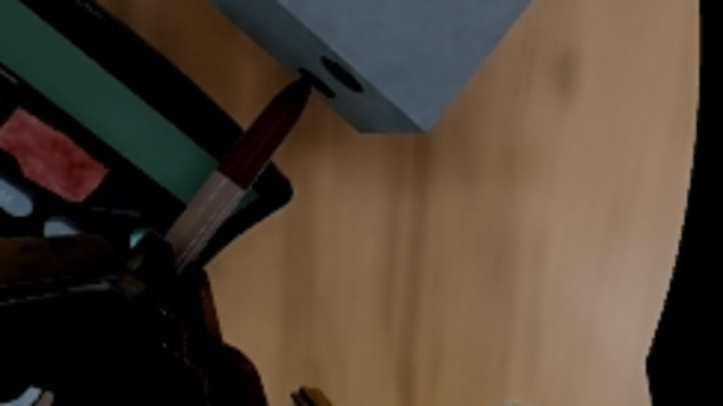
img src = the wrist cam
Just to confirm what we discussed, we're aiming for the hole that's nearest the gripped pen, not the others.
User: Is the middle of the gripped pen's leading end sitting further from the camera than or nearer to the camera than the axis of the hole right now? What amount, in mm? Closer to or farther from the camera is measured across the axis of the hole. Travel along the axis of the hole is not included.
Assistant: Unclear from this view: somewhere between 10.0 mm nearer and 7.0 mm further. A closer look or another angle would help.

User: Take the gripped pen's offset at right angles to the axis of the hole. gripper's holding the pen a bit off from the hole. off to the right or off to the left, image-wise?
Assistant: to the left

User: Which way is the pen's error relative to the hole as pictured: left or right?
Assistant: Left

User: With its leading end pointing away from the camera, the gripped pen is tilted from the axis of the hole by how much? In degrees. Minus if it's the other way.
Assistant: 2
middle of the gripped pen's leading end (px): (308, 77)
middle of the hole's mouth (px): (316, 83)
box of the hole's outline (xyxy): [297, 67, 335, 98]
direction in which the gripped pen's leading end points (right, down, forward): [0.60, -0.79, 0.16]
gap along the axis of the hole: 0.8 mm
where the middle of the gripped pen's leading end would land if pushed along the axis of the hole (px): (310, 75)
